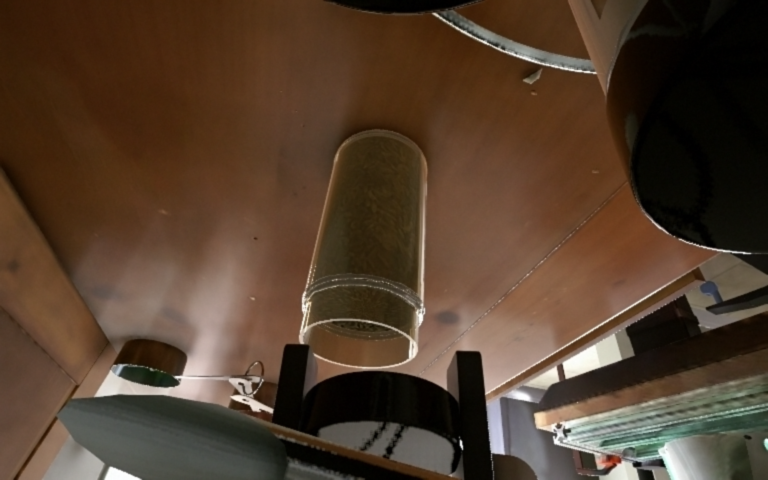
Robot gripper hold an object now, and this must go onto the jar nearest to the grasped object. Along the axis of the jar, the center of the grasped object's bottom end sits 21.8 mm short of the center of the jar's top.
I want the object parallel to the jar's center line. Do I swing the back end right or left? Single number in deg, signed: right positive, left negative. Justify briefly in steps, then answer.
Leading end at [381, 412]
10 mm back along its center line: [379, 448]
If it were straight, that would be at [378, 450]
The difference has a component of 0.6 px right
At about 3.7 px/mm, that's 0.6 / 3.7 = 0.2 mm
Its back end leans asin(0.2 / 10) = 1° that way, so its leading end points left
=> -1

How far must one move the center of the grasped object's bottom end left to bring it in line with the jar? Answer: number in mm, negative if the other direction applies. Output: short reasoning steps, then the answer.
Leading end at [381, 412], jar at [358, 346]
Gap along the axis ≈ 21.8 mm
Pushed straight on, it lands at [387, 340]
Its miss has a component of 28.2 px right
Scale that way ≈ 3.07 px/mm
Offset = 28.2 / 3.07 = 9.2 mm
=> +9.2

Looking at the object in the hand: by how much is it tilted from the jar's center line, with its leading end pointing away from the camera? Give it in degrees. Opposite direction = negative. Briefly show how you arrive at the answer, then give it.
If it were straight, the object would be seen about 75° from end-on
It's seen about 64° from end-on
Its back end leans 75 - 64 = 11° toward the camera, so its leading end points away from the camera
=> +11

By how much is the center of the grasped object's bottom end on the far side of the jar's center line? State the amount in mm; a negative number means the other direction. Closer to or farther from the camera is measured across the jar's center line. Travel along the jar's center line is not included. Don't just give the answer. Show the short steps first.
Leading end at [381, 412], jar at [358, 346]
Gap along the axis ≈ 21.8 mm
Pushed straight on, it lands at [387, 340]
Its miss has a component of 8.4 px toward the camera
Scale that way ≈ 1.26 px/mm
Offset = 8.4 / 1.26 = 6.7 mm
=> -6.7
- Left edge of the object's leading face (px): [303, 405]
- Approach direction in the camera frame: [0.08, -0.79, 0.61]
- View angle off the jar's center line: 67 degrees
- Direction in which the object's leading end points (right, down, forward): [0.05, -0.66, 0.75]
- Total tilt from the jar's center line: 11 degrees
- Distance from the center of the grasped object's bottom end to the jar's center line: 11.4 mm
